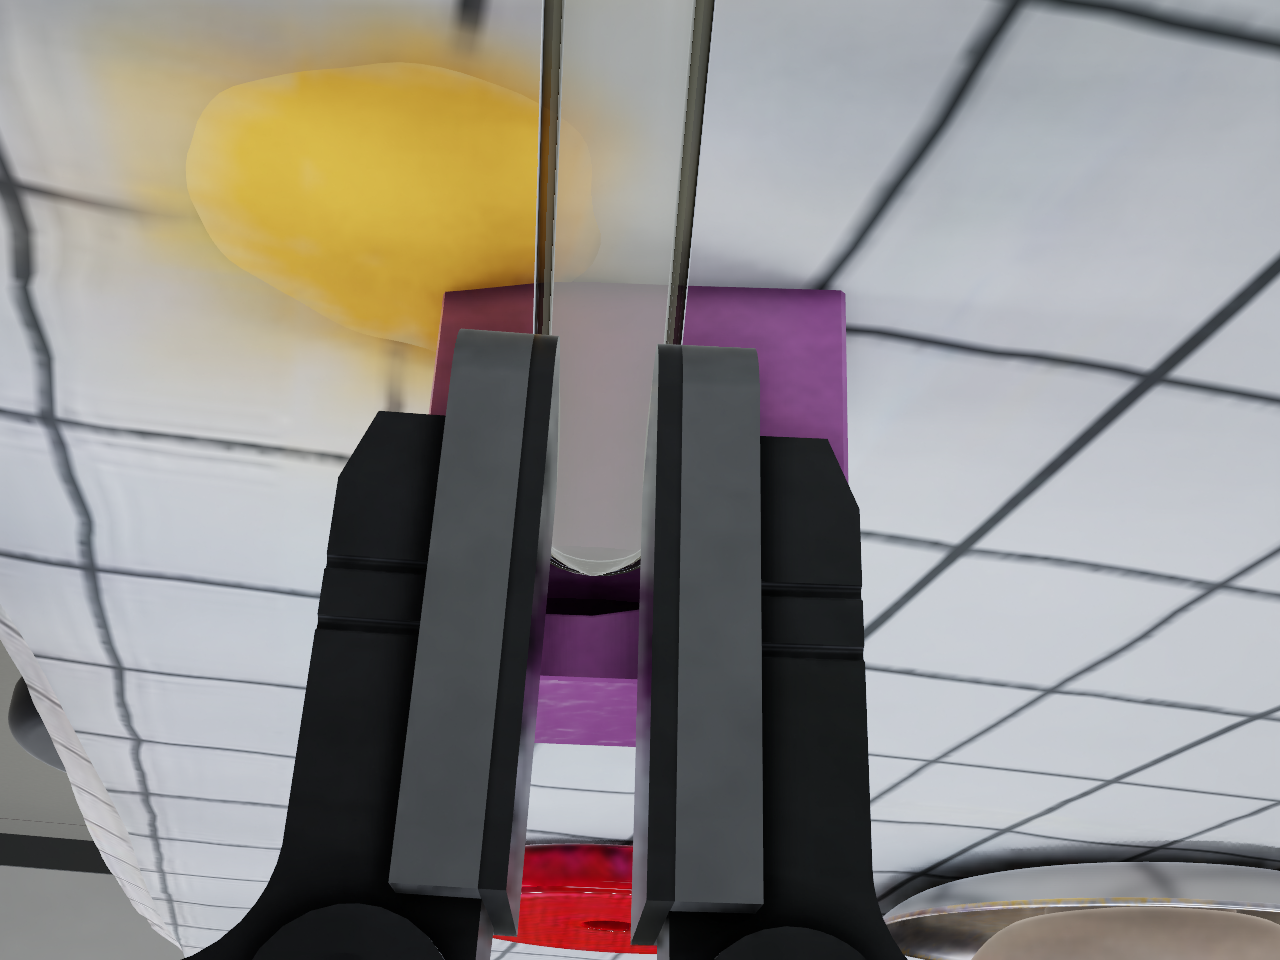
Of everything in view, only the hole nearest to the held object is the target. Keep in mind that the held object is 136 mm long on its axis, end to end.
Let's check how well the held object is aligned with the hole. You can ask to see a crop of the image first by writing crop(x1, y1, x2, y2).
crop(360, 250, 810, 700)
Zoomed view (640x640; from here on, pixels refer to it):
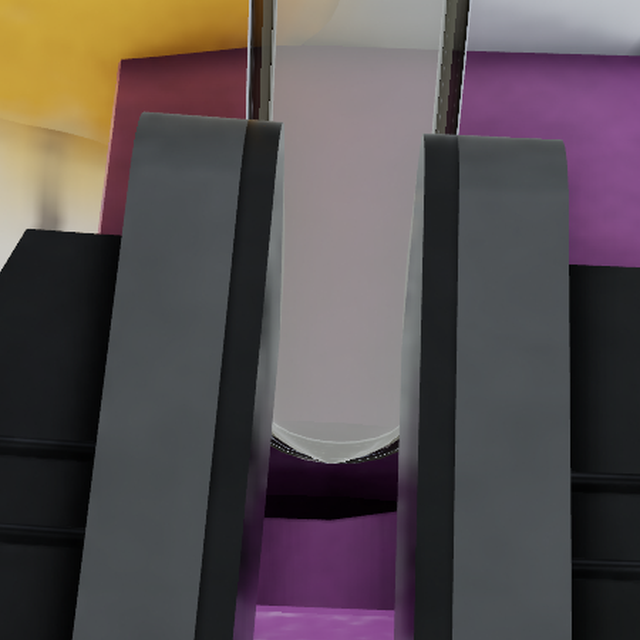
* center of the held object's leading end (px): (331, 460)
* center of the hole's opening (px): (299, 469)
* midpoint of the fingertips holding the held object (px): (341, 334)
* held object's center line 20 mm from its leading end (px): (345, 244)
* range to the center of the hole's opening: 13.1 cm
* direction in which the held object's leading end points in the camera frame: [-0.06, 0.62, 0.79]
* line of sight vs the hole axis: 22°
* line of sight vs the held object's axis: 35°
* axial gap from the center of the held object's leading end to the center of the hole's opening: 2 mm
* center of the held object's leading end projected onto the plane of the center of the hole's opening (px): (332, 475)
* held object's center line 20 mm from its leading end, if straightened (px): (314, 312)
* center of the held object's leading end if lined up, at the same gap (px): (297, 453)
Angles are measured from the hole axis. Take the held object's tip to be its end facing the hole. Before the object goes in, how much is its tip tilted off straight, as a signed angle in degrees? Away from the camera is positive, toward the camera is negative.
-11°
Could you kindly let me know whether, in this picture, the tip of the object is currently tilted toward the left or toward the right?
The tip is tilted toward the left.
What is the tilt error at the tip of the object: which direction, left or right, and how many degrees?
Left, 6°
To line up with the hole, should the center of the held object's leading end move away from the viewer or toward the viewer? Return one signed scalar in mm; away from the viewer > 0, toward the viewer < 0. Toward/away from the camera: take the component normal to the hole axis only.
1
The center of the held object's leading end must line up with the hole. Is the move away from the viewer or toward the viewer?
away
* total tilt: 13°
